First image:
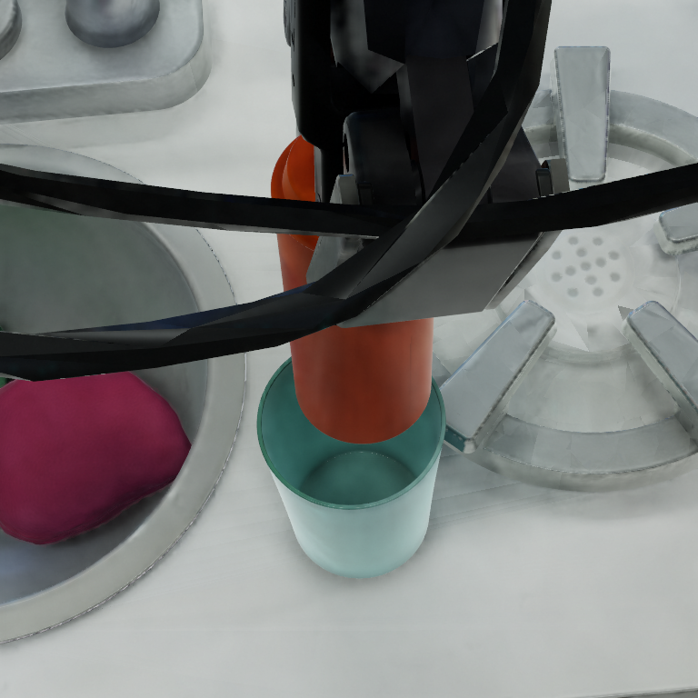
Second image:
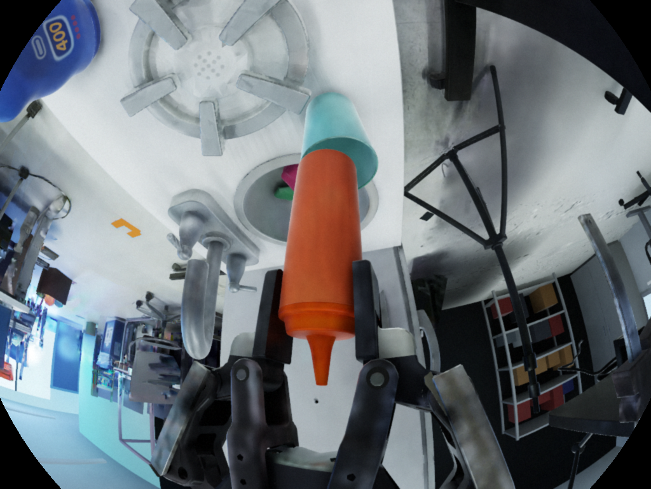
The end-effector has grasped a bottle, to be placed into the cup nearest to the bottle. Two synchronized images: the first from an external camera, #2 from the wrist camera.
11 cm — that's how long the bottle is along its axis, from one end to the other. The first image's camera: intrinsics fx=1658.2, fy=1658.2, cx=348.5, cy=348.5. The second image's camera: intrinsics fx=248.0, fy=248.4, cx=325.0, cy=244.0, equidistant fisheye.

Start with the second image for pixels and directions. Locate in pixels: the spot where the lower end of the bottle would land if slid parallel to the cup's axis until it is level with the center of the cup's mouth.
[326, 166]
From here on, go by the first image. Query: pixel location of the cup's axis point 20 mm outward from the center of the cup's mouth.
[347, 386]
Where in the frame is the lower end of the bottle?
[363, 386]
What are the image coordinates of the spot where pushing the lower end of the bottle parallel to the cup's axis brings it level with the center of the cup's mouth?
[363, 393]
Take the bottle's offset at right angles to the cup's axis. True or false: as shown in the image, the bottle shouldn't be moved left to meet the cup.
False
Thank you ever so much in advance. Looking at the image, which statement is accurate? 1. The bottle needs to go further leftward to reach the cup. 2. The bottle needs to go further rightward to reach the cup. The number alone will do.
1
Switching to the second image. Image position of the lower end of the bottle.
[327, 170]
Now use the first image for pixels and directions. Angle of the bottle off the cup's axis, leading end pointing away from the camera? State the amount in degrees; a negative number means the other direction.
-5.1
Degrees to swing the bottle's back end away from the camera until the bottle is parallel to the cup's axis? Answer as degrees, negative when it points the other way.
-5.1
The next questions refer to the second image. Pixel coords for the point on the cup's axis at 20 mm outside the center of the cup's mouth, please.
[343, 192]
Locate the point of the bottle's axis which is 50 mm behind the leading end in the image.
[324, 245]
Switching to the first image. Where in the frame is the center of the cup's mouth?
[351, 419]
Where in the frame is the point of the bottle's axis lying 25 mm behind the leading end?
[361, 333]
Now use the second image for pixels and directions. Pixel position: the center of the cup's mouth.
[339, 168]
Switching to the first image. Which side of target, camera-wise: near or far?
Far.
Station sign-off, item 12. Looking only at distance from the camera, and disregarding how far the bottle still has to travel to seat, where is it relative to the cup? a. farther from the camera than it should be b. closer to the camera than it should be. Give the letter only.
a
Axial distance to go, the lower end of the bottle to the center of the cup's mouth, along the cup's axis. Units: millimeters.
4.0 mm
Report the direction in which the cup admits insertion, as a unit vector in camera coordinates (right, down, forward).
[0.04, 0.44, 0.90]
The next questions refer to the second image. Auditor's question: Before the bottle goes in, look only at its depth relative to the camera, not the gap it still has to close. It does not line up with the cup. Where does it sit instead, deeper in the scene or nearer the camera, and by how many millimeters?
Nearer the camera, 2.9 mm
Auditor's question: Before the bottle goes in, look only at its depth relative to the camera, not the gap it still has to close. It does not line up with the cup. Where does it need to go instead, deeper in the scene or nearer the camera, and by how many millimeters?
Deeper in the scene, 2.9 mm
